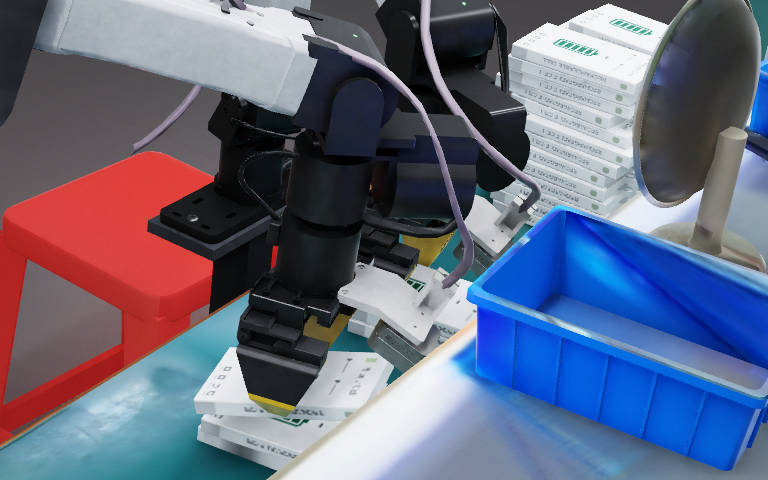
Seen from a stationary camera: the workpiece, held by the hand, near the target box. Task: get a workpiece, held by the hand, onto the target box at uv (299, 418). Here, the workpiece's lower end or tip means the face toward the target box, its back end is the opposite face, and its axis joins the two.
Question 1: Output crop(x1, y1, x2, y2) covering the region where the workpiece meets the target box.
crop(110, 130, 460, 480)
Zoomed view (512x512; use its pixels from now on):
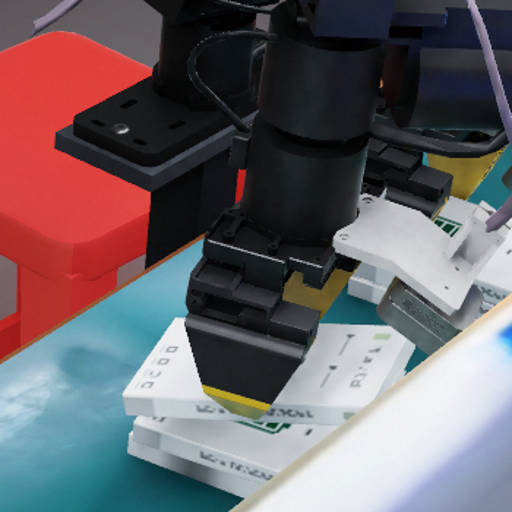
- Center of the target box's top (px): (277, 421)
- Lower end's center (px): (272, 381)
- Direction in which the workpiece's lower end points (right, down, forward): [0.11, 0.90, 0.43]
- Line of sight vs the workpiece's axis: 60°
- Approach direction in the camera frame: [-0.12, 0.87, 0.48]
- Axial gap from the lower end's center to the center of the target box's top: 45 mm
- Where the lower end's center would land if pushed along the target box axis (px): (264, 452)

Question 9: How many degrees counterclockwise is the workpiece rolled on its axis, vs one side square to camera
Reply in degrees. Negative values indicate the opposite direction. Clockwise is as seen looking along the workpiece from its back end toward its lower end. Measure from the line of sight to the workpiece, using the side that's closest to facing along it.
-23

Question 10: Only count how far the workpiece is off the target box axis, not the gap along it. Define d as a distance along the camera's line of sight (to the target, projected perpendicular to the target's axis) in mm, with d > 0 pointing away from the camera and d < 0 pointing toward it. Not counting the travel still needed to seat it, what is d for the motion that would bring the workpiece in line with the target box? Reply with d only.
29

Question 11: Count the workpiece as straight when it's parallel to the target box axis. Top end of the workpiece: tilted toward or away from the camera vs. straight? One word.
away

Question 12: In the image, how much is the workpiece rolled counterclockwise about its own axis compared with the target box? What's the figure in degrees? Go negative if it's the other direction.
6

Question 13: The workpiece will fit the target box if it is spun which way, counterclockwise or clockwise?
clockwise

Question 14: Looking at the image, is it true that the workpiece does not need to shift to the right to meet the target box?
No

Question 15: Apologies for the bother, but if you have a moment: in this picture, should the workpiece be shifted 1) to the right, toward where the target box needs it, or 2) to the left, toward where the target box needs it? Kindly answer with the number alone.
1
